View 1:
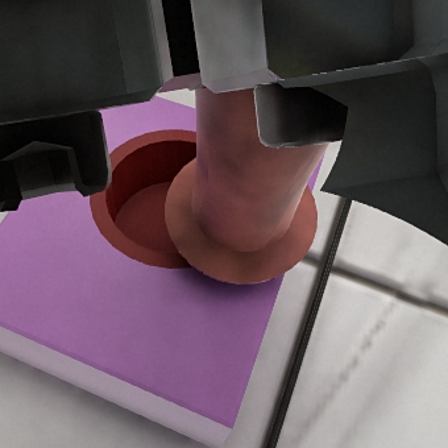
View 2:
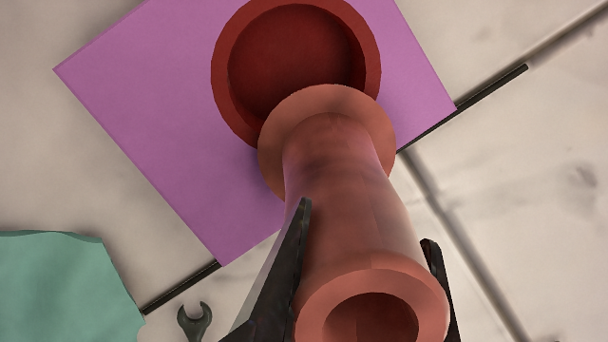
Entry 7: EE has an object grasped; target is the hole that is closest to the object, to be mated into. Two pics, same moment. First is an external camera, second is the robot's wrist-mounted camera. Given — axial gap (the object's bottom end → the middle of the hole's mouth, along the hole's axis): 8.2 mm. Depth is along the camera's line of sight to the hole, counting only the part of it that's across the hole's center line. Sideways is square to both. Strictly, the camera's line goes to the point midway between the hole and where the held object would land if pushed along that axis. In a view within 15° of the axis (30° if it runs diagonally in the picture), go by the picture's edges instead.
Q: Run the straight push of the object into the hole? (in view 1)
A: Not yet. Swing the object's tail end 6.1° away from the camera, pivoting on its leading end. Move the object 20.1 mm left and 11.2 mm away from the camera. Then guide it straight in.
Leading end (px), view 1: (239, 214)
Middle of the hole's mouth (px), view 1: (175, 192)
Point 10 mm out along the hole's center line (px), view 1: (175, 172)
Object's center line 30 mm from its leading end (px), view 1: (254, 156)
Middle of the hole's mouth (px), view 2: (297, 76)
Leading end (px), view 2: (326, 148)
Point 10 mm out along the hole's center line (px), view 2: (301, 82)
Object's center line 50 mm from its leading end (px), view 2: (345, 228)
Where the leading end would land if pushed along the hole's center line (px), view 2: (322, 141)
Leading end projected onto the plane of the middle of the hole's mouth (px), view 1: (236, 229)
